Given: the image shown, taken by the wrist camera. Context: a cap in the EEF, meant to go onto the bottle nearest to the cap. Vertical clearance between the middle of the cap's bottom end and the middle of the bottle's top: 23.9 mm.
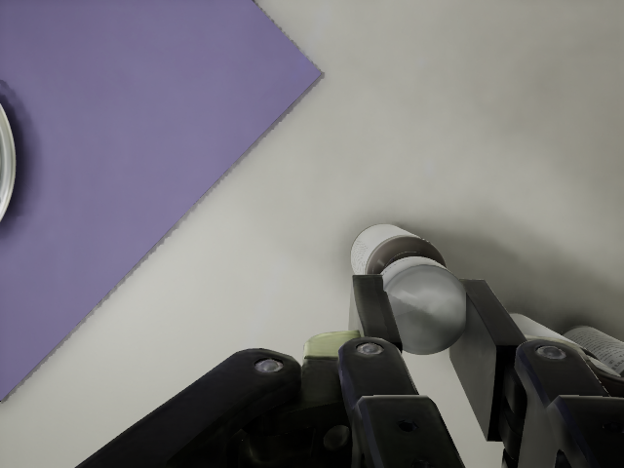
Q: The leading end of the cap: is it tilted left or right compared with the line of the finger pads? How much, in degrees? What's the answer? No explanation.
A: 0°
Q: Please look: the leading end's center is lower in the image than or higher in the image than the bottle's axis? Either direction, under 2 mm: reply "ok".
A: ok
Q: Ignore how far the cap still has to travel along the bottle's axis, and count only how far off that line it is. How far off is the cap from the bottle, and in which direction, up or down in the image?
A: 1.0 mm down
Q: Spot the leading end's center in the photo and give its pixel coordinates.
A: (414, 299)
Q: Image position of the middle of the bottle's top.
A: (412, 281)
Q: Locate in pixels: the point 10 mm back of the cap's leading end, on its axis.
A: (422, 307)
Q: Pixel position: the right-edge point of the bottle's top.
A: (441, 281)
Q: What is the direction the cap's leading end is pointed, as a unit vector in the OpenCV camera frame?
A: [-0.04, -0.10, 0.99]
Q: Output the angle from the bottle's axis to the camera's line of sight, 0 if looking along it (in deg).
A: 13
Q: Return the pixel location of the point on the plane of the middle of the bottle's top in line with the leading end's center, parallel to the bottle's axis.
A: (399, 285)
